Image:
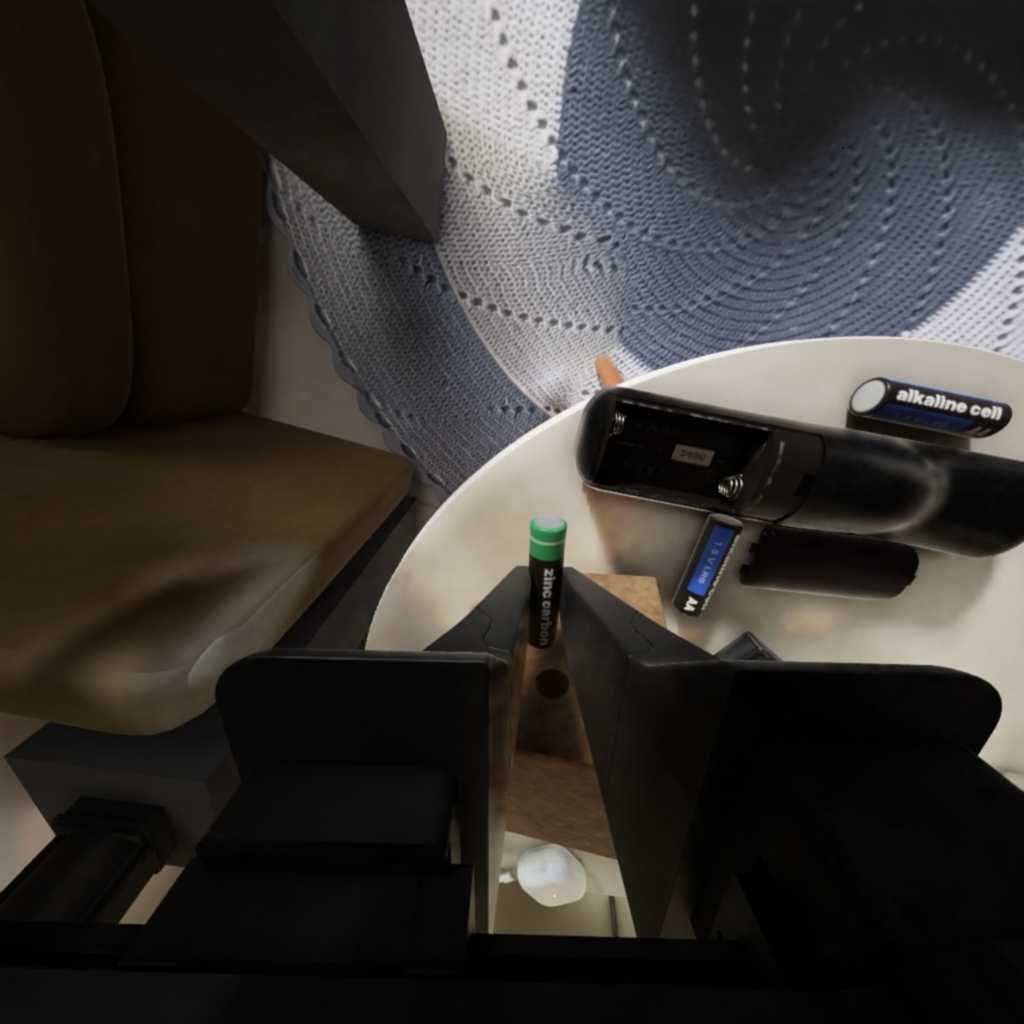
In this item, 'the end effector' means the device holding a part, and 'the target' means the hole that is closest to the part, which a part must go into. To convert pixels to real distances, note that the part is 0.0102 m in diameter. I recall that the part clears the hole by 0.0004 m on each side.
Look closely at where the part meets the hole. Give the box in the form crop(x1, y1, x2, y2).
crop(480, 550, 680, 750)
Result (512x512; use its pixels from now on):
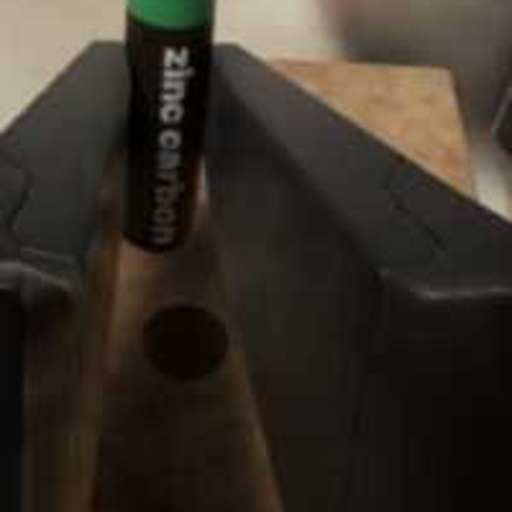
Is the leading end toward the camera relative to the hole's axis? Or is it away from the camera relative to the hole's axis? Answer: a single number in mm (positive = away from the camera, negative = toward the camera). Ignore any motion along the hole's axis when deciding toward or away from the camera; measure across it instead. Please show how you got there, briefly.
Leading end at (155, 231), hole at (184, 341)
Gap along the axis ≈ 10.6 mm
Pushed straight in, it lands at (159, 291)
Its miss has a component of 50.7 px away from the camera
Scale that way ≈ 6.4 px/mm
Offset = 50.7 / 6.4 = 7.9 mm
Answer: +7.9
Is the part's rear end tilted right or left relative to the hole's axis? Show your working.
Leading end at (155, 231)
30 mm back along its center line: (168, 37)
If it were straight, that would be at (139, 35)
The difference has a component of 28.6 px right
At about 8.64 px/mm, that's 28.6 / 8.64 = 3.3 mm
Its rear end leans asin(3.3 / 30) = 6° that way, so its leading end points left
Answer: right
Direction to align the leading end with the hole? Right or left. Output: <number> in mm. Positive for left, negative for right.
-2.7
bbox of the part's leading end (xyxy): [116, 203, 193, 262]
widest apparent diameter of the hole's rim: 89 px
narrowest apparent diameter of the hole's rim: 75 px
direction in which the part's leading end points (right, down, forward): [-0.02, 0.91, 0.42]
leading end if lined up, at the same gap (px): (180, 279)
